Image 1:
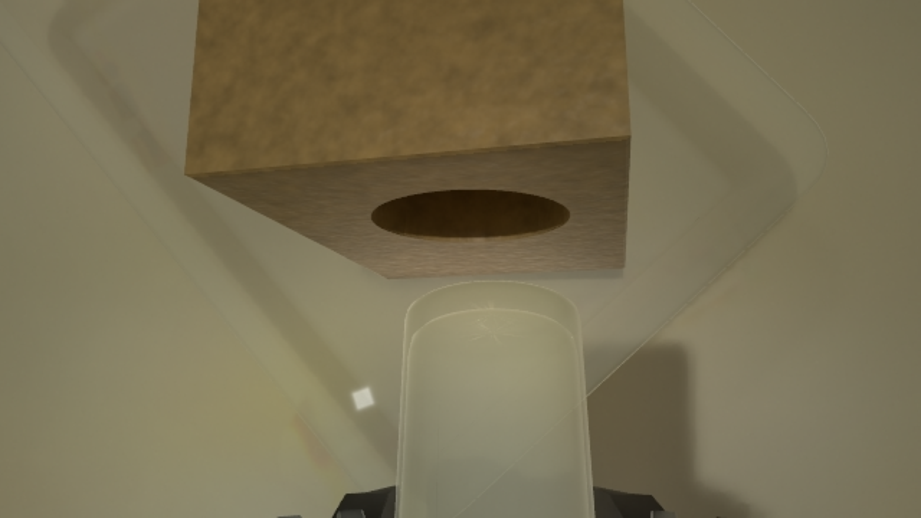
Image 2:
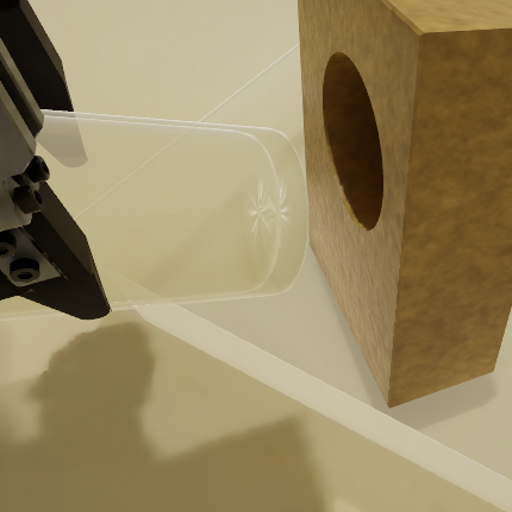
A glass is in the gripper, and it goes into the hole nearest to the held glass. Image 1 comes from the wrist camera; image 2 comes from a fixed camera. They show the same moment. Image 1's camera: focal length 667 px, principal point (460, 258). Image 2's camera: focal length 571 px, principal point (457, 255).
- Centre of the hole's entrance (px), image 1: (470, 219)
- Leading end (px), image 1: (492, 311)
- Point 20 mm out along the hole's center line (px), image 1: (470, 278)
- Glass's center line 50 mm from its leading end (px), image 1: (493, 454)
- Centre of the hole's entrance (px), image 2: (349, 144)
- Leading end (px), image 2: (280, 212)
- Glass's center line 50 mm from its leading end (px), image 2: (130, 213)
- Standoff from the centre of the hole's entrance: 28 mm
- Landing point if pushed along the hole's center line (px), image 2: (351, 199)
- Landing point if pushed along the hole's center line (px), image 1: (491, 235)
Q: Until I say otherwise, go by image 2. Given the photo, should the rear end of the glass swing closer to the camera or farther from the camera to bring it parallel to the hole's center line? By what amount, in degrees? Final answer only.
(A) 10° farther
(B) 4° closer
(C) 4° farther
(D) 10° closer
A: A
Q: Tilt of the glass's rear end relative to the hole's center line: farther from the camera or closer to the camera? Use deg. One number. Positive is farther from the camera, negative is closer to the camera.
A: -10
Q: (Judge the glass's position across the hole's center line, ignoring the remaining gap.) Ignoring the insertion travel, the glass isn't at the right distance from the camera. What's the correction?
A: Bring it closer to the camera.
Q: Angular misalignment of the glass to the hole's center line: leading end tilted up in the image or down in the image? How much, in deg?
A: Down, 10°
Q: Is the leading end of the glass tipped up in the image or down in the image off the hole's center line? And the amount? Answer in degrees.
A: Down, 10°
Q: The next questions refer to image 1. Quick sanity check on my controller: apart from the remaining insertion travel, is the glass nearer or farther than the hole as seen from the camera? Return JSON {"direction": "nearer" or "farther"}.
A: {"direction": "farther"}
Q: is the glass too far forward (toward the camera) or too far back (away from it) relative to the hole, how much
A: too far back, 23 mm
